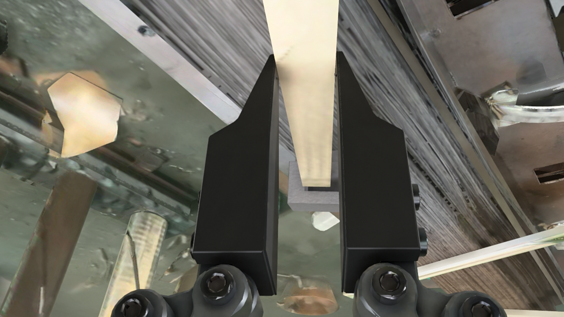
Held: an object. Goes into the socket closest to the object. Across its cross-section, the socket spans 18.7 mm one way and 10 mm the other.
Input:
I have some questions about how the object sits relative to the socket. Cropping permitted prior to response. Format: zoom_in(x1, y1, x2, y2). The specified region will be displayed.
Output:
zoom_in(270, 130, 370, 230)
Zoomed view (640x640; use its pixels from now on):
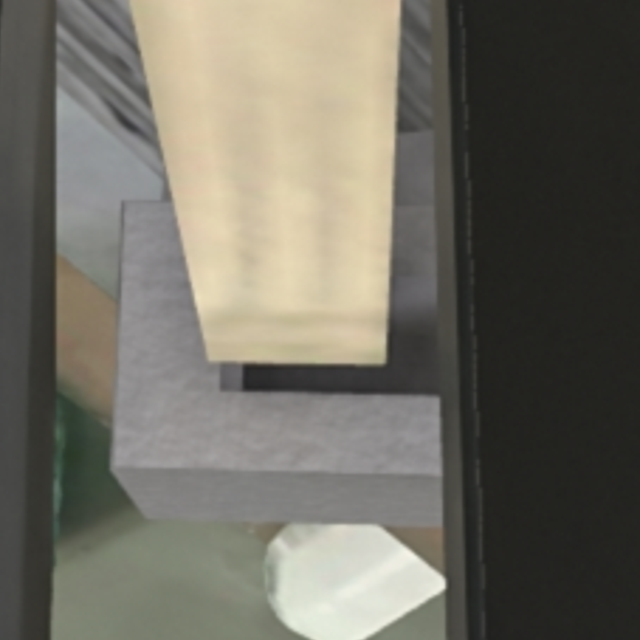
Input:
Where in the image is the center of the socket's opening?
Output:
(333, 334)
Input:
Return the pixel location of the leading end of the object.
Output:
(298, 327)
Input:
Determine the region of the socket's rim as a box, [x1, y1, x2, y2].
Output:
[218, 272, 447, 396]
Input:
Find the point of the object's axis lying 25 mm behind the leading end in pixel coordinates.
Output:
(294, 251)
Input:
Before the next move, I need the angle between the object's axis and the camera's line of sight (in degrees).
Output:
13 degrees
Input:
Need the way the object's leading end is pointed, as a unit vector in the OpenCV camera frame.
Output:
[0.08, 0.27, 0.96]
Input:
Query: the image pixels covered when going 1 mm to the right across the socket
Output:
12.1
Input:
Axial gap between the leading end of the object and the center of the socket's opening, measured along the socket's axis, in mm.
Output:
Hard to tell from nearly end-on: probably 0 to 9 mm. A side view would settle it.
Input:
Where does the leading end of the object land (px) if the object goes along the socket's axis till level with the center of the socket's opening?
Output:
(300, 333)
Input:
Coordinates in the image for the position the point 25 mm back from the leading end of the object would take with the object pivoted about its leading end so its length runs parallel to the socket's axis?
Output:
(285, 266)
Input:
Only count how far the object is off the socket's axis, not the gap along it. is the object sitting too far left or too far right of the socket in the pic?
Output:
too far left
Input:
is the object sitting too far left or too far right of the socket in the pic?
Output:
too far left
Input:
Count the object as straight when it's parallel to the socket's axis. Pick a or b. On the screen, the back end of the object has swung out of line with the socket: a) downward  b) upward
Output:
b
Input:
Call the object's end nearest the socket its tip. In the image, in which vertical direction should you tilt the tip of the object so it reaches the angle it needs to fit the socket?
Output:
Up
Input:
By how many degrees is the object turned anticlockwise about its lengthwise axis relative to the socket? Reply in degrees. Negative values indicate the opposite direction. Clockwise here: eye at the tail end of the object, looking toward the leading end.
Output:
+1
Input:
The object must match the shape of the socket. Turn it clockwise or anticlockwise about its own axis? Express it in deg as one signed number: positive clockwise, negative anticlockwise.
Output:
+1
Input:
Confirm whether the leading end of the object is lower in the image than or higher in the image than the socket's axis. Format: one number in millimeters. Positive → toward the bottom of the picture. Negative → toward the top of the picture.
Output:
-0.1
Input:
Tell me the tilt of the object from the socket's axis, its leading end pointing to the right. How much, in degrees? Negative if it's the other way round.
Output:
-1
